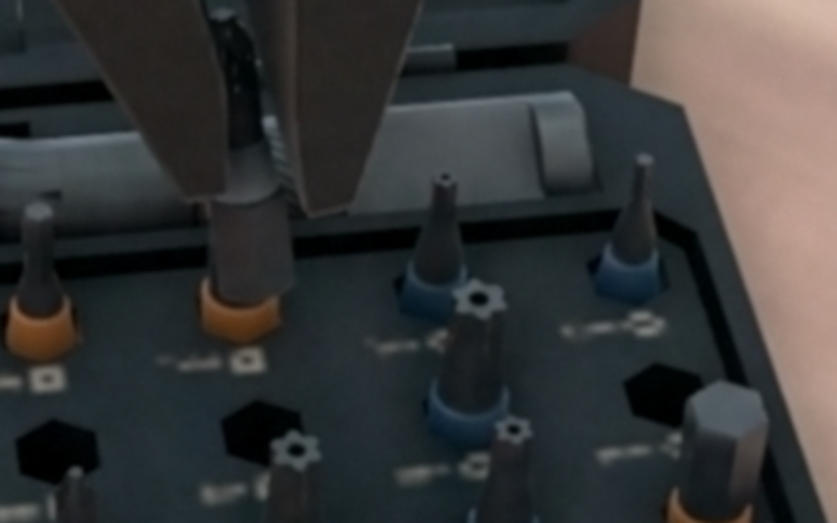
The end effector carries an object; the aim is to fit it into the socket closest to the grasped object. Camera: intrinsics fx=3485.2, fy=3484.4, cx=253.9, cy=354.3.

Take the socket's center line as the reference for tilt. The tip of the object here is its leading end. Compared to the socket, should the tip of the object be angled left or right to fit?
Left.
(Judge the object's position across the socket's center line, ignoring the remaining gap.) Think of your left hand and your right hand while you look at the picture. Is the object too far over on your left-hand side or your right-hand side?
It's too far over on the left-hand side.
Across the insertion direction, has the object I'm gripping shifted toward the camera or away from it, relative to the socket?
It has shifted away from the camera.
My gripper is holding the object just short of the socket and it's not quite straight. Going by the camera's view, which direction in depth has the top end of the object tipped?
Away from the camera
